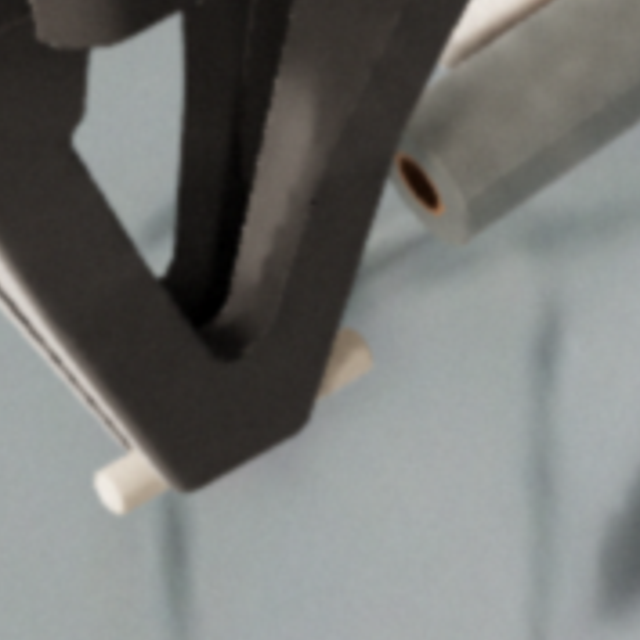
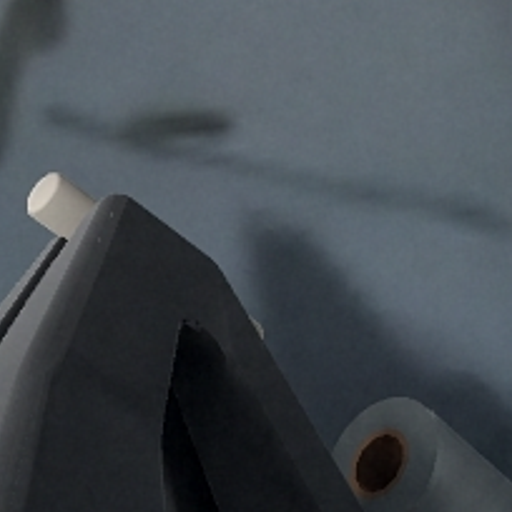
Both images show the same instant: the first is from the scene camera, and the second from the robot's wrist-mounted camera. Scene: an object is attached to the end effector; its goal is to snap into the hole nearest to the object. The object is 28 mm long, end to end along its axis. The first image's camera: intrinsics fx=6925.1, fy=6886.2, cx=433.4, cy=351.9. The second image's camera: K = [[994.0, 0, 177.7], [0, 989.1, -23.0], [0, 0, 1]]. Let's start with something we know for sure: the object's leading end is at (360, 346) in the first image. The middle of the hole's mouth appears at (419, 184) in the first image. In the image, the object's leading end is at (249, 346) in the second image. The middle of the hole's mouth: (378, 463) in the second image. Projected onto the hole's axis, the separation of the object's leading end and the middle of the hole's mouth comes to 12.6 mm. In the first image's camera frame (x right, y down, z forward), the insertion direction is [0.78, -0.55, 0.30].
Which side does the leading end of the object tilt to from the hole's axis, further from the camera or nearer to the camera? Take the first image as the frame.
further
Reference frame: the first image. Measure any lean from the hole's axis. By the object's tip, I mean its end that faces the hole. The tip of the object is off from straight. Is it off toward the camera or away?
away
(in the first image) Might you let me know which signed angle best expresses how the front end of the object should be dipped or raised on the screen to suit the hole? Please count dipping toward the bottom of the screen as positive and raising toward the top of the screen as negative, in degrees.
-4°
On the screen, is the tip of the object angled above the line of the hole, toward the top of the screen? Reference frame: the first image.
No
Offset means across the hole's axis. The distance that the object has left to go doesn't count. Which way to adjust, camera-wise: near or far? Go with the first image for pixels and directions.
Near.
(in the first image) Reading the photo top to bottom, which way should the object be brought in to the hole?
Toward the top
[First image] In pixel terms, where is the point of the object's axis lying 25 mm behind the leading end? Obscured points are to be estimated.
(135, 479)
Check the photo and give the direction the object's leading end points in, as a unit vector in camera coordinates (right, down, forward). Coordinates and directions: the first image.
[0.80, -0.47, 0.37]
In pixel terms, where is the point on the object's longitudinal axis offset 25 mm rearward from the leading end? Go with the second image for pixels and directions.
(65, 208)
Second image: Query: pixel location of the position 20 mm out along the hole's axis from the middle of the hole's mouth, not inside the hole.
(233, 339)
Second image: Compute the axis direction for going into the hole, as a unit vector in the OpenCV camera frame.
[0.69, 0.67, 0.25]
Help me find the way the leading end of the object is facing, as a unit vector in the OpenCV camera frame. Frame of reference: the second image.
[0.70, 0.63, 0.34]
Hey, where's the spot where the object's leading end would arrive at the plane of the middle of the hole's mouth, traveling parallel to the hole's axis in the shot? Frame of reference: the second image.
(332, 417)
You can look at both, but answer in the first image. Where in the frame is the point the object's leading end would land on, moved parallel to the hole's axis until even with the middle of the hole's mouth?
(469, 271)
